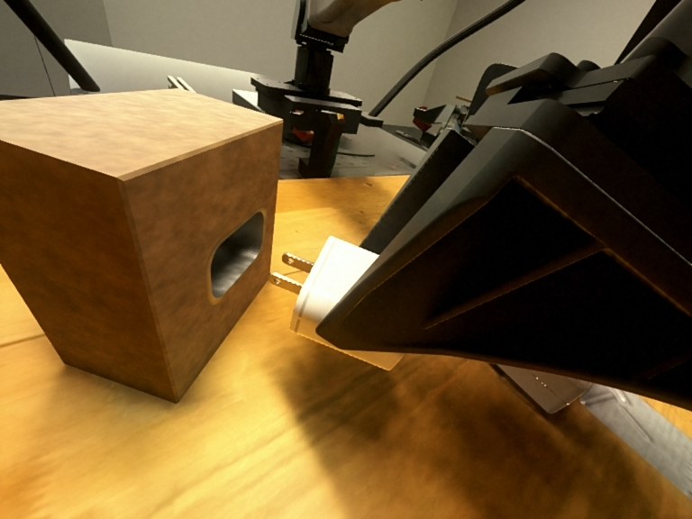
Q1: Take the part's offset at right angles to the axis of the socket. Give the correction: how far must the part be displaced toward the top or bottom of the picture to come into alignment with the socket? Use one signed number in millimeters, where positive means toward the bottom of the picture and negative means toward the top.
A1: -1.0 mm
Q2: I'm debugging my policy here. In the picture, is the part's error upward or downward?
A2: Downward
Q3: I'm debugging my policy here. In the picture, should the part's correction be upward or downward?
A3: Upward
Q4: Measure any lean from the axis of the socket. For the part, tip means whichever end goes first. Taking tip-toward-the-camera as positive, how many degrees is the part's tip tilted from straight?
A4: 2 degrees
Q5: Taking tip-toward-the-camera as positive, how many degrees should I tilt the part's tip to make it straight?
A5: -2 degrees
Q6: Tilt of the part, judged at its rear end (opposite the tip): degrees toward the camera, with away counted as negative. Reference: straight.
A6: -2°
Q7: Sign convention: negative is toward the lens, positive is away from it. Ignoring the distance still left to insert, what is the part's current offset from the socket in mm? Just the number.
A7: -5.2
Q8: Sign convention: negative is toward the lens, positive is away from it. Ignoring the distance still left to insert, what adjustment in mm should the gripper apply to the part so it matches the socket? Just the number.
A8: 5.2
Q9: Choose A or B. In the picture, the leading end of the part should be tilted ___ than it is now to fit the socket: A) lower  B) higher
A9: A
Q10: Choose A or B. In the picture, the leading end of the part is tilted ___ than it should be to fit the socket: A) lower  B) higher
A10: B
